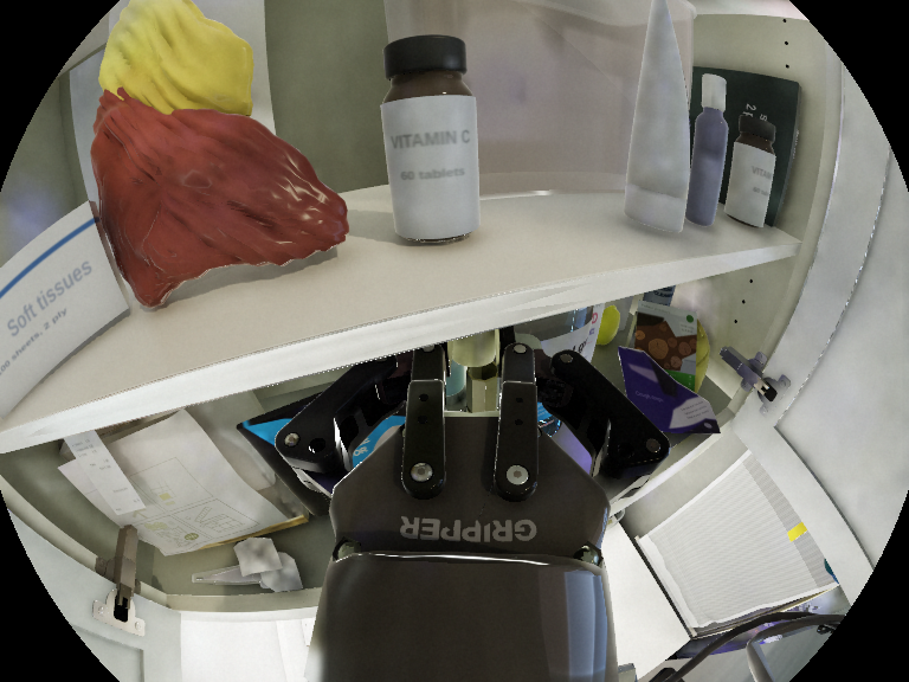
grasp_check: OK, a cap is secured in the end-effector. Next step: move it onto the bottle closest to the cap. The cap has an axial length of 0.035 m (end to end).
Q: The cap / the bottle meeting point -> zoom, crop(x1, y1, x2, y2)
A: crop(400, 300, 520, 420)
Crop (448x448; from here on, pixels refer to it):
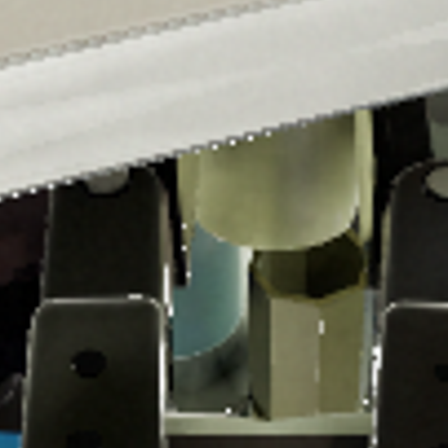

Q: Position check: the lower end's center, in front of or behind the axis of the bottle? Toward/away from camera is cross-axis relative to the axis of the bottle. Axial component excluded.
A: in front

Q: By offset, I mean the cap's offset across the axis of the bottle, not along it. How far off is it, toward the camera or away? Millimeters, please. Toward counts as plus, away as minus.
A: +1.9 mm

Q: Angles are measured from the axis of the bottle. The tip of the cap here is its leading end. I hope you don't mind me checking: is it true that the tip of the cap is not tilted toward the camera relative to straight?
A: No

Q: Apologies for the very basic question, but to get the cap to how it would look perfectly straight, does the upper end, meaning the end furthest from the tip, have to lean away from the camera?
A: No
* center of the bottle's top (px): [311, 261]
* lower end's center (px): [275, 213]
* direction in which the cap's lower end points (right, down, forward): [0.01, 0.90, 0.43]
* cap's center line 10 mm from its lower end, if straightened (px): [274, 162]
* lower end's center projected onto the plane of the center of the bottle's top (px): [275, 269]
